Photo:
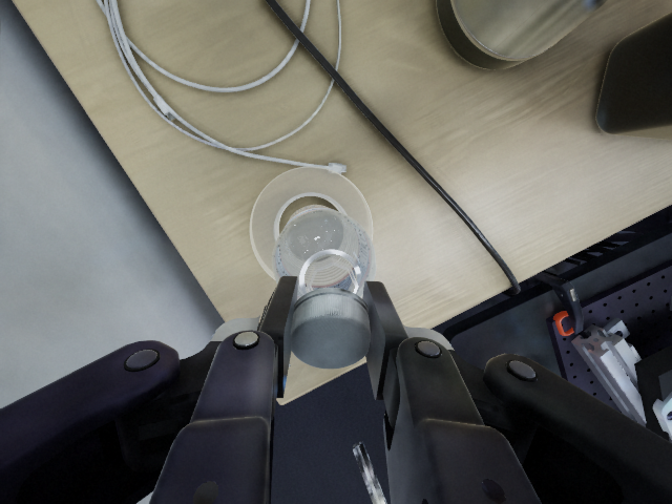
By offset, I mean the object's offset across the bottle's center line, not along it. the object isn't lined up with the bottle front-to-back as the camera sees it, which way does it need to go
forward, toward the camera

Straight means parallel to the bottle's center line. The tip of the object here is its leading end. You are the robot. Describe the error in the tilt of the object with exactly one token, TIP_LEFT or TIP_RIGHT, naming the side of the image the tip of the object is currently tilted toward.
TIP_RIGHT

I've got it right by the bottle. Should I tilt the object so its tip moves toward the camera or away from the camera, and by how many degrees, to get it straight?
Tip away from the camera, 18.8°

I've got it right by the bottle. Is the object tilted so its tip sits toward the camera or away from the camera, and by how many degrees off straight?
Tip toward the camera, 18.8°

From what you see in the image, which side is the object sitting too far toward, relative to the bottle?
The left

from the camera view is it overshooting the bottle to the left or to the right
to the left

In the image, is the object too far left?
Yes
